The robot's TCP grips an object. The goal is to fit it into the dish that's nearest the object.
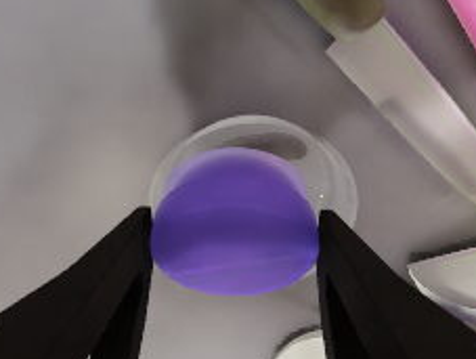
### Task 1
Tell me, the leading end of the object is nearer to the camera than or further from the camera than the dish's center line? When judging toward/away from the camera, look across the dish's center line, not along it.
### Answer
nearer

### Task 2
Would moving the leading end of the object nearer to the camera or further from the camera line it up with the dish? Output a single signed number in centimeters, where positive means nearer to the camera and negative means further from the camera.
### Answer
-1.01

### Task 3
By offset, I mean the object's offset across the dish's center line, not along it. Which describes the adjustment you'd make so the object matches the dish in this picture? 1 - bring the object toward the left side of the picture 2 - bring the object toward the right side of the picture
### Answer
2

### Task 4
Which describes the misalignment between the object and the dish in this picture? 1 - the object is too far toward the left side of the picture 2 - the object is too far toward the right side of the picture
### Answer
1

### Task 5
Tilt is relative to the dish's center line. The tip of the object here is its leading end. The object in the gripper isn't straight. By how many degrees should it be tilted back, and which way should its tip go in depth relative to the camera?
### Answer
17°, tip away from the camera

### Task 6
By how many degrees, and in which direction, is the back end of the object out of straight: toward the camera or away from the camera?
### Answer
17°, away from the camera
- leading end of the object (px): (235, 195)
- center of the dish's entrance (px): (252, 210)
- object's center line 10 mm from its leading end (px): (235, 227)
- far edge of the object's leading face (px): (238, 235)
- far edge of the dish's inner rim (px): (254, 284)
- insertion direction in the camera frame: [-0.01, -0.44, 0.90]
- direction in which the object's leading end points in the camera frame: [0.02, -0.68, 0.73]
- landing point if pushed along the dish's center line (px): (235, 181)
